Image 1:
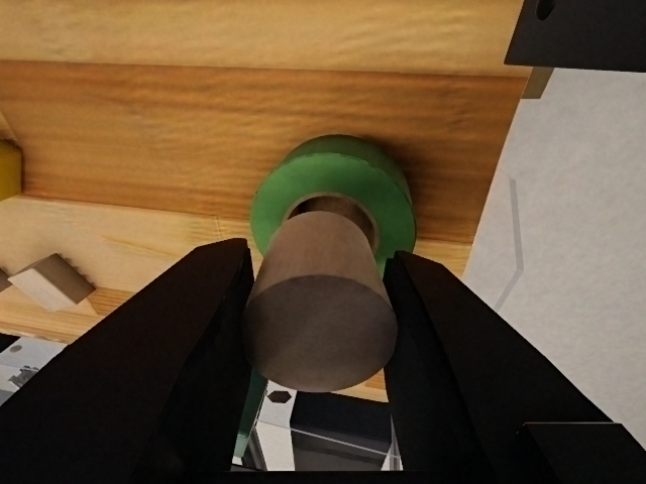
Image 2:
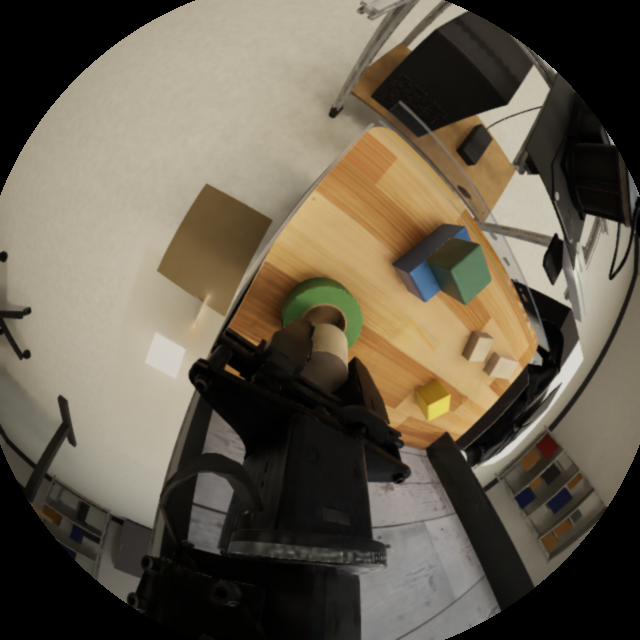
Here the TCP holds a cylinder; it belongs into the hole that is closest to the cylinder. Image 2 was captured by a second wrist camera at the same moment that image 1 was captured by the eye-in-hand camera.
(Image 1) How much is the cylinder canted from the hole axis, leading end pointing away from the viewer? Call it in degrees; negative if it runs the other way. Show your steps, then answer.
Leading end at [319, 259]
30 mm back along its center line: [318, 340]
If it were straight, that would be at [290, 353]
The difference has a component of 16.7 px toward the viewer
At about 3.11 px/mm, that's 16.7 / 3.11 = 5.4 mm
Its back end leans asin(5.4 / 30) = 10° that way, so its leading end points away from the viewer
So: 10
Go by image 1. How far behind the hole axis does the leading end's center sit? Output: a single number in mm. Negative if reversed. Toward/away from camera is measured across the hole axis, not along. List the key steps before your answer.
Image 1: leading end at [319, 259], hole at [329, 237]
Image 2: leading end at [324, 343], hole at [323, 326]
Let g be the gap along the axis, d the offset away from image 1's camera, and s the offset to the right in image 1
s ≈ -1.1 mm
In image 1 it looks 6.8 mm out along the axis: 0.56 g + 0.83 d + 0.01 s = 6.8
In image 2 it looks 10.8 mm out along the axis: 0.47 g - 0.36 d - 0.8 s = 10.8
Solving: g = 18.1 mm, d = -4.0 mm
So: -4.0
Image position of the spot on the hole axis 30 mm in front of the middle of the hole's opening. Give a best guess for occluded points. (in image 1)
[311, 300]
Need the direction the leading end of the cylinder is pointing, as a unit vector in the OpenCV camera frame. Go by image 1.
[-0.01, -0.44, 0.90]
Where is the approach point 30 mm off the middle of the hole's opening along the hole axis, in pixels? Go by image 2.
[331, 348]
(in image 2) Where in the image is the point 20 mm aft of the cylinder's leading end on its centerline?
[321, 362]
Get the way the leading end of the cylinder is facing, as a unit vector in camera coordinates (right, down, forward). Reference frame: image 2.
[0.08, -0.44, 0.90]
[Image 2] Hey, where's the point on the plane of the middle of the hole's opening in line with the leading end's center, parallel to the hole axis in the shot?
[320, 330]
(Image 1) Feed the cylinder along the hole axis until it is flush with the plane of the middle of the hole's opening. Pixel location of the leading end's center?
[328, 227]
